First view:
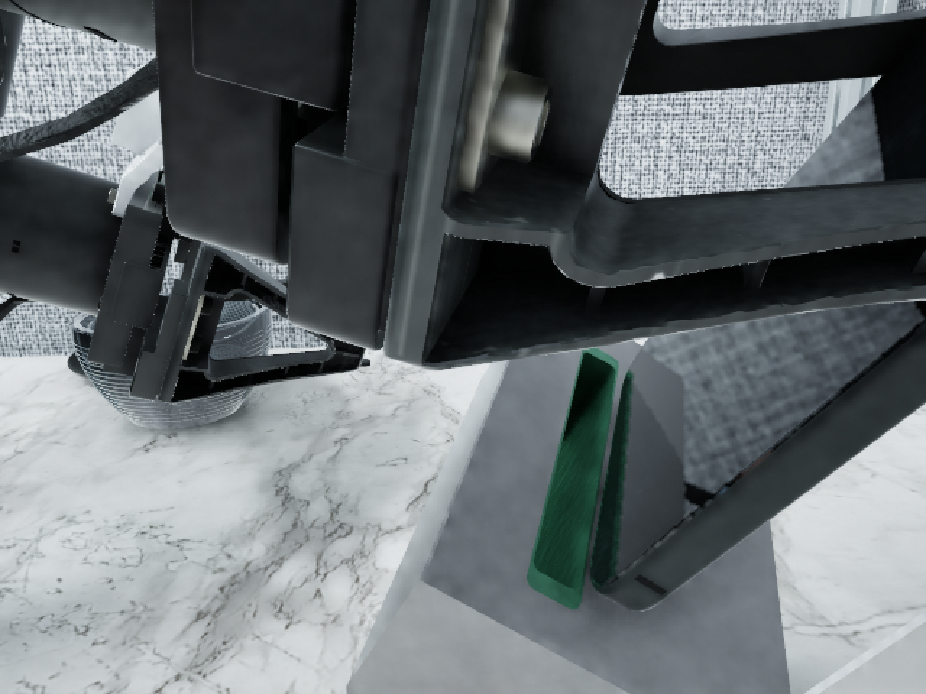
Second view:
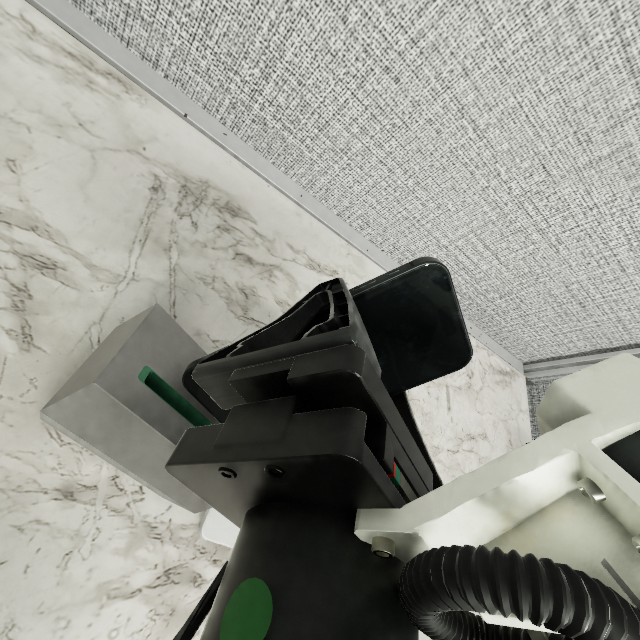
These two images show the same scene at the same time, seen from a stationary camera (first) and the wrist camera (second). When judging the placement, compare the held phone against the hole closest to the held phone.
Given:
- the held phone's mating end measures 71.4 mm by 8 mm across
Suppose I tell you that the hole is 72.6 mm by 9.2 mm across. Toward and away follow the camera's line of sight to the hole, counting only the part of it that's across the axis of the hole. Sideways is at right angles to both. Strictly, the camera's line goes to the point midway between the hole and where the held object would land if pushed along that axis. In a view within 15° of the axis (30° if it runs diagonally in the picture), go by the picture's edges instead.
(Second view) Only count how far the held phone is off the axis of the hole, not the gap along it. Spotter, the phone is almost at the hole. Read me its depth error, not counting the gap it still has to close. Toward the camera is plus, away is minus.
-10.4 mm
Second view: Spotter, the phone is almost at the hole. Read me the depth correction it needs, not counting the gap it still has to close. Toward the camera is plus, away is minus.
+10.4 mm
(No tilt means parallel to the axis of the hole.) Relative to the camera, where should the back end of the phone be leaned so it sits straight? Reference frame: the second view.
Toward the camera
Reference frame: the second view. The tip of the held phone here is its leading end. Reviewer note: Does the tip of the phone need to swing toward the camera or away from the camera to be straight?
The tip needs to swing 5.1° away from the camera.
